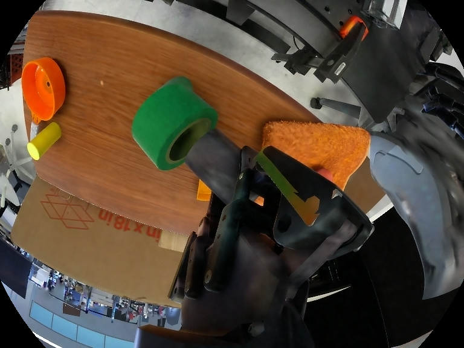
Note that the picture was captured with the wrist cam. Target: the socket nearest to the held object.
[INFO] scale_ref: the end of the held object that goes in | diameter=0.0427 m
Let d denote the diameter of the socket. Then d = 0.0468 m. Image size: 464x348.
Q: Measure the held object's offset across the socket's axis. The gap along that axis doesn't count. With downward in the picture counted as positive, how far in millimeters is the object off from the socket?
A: -5 mm
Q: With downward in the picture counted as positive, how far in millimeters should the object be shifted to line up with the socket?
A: +5 mm
